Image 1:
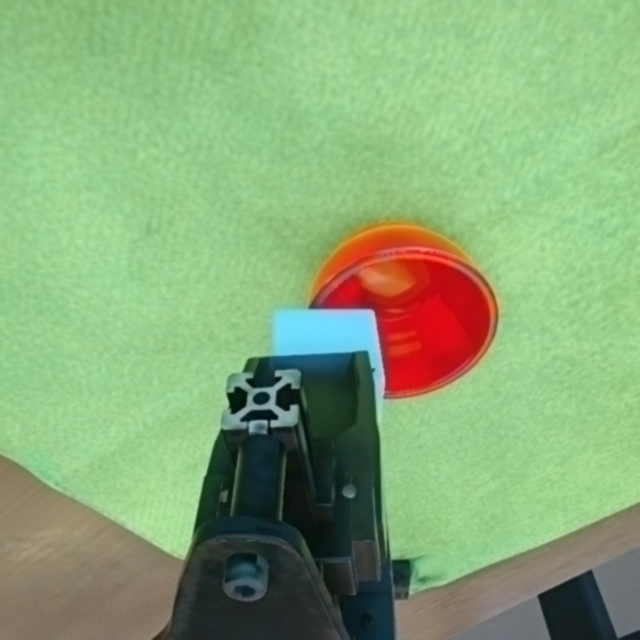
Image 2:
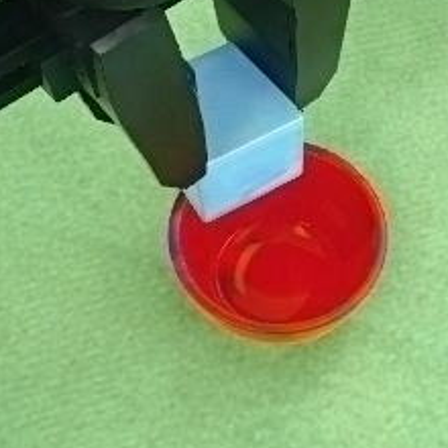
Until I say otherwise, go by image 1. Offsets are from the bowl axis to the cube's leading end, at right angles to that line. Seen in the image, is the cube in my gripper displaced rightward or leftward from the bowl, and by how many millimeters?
Leftward, 19.3 mm
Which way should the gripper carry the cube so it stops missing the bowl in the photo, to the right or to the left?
It should carry it to the right.
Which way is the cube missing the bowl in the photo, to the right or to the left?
It's missing it to the left.
